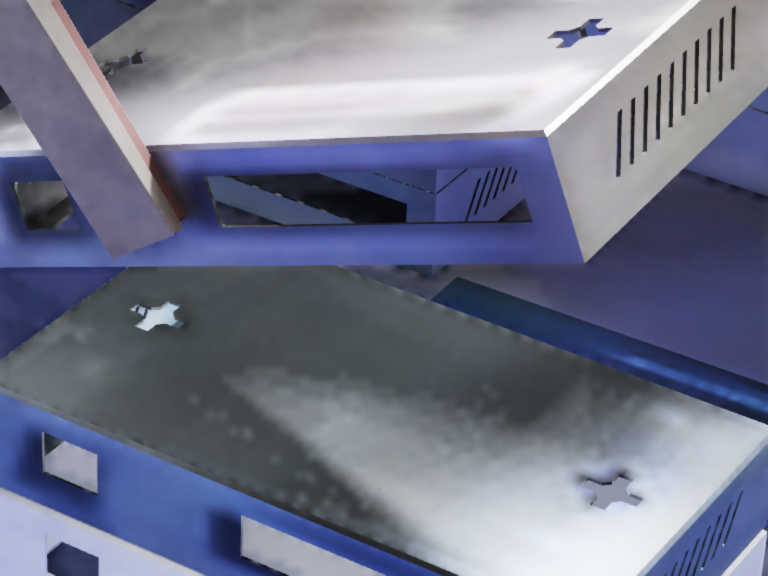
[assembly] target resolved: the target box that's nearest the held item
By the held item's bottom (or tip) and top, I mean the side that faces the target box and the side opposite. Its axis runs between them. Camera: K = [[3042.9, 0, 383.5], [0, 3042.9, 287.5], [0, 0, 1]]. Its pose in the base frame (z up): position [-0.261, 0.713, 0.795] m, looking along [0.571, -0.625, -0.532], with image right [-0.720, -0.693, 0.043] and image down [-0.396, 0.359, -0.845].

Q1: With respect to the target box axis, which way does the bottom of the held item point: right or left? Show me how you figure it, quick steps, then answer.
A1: Bottom at (374, 166)
20 mm back along its center line: (347, 83)
If it were straight, that would be at (378, 85)
The difference has a component of 31.0 px left
At about 4.64 px/mm, that's 31.0 / 4.64 = 6.7 mm
Its top leans asin(6.7 / 20) = 20° that way, so its bottom points right
Final answer: Right
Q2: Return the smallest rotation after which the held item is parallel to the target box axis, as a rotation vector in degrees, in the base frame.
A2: [7, -20, 0]
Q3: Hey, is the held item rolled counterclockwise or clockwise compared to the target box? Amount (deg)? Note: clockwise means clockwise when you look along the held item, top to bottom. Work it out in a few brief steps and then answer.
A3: Across its bottom, its midline runs from (98, 175) to (696, 156)
Matched to the target box, that would run from (95, 177) to (698, 153)
So it's rolled about 1° clockwise
Final answer: 1 degree clockwise
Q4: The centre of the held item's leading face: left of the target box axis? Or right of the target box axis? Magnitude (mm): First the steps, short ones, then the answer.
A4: Bottom at (374, 166), target box at (374, 402)
Gap along the axis ≈ 66.4 mm
Pushed straight on, it lands at (363, 416)
Its miss has a component of 11.1 px left
Scale that way ≈ 4.33 px/mm
Offset = 11.1 / 4.33 = 2.6 mm
Final answer: 2.6 mm left
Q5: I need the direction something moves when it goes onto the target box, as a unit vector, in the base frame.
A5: [0.00, 0.00, -1.00]
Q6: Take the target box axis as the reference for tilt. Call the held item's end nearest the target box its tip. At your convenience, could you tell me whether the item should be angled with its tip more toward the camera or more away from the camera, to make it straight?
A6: Away
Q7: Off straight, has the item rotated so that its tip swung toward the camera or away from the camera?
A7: Toward the camera
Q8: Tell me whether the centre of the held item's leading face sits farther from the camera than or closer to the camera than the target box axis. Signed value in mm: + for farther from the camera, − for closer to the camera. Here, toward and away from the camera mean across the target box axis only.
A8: -6.1
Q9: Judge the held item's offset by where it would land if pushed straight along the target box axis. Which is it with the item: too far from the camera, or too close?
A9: Too close to the camera, 6.1 mm.
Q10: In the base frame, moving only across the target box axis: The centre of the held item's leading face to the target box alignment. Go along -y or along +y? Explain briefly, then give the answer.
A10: Move right ≈ 2.6 mm, along [-0.74, -0.68, 0.00]
Move farther from the camera ≈ 6.1 mm, along [0.68, -0.74, 0.00]
y: 2.6 × -0.68 + 6.1 × -0.74 = -6.3 mm
Final answer: -y
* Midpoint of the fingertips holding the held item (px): (278, 132)
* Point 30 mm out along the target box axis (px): (380, 292)
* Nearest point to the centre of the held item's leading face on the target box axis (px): (387, 153)
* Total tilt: 21 degrees
